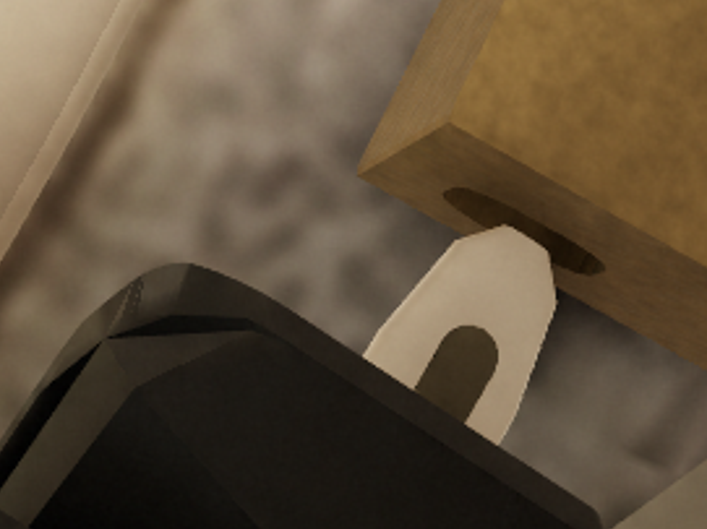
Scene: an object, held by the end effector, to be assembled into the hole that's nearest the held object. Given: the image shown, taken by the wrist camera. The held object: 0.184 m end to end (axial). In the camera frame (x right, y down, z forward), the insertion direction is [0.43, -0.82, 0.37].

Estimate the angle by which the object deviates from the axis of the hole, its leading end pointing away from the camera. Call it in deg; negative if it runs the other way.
-6.2
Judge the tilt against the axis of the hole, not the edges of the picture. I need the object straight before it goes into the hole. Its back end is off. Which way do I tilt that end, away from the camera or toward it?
Toward the camera.
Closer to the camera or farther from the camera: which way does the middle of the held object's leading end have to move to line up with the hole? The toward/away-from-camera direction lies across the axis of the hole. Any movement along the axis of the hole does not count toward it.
Farther
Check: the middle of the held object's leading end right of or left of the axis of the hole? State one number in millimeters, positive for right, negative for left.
0
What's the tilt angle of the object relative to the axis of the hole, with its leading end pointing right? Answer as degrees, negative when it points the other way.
+6.0
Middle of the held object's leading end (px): (525, 239)
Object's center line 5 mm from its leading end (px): (492, 294)
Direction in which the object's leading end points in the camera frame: [0.52, -0.81, 0.26]
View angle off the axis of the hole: 74.7°
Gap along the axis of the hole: 2 mm
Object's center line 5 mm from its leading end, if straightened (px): (499, 296)
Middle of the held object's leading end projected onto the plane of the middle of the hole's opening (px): (537, 211)
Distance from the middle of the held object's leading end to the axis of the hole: 7 mm
